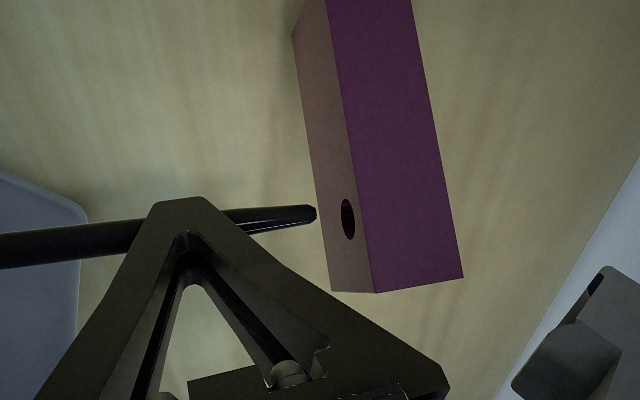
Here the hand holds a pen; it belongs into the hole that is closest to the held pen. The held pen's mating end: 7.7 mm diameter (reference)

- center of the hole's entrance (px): [347, 219]
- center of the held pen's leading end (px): [315, 213]
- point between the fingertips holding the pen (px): [183, 220]
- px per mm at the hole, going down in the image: 3.5
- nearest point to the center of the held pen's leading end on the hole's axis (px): [320, 223]
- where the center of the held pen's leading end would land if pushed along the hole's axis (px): [341, 209]
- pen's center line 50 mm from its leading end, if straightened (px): [131, 236]
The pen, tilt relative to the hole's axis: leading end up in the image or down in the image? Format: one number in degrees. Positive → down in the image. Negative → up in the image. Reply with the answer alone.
0
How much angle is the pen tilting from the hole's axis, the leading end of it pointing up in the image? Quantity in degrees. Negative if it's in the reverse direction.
0
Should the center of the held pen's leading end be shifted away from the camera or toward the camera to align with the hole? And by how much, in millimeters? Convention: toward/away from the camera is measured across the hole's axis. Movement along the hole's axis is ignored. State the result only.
toward, 4.0 mm
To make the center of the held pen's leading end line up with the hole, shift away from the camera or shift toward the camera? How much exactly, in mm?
toward, 4.0 mm
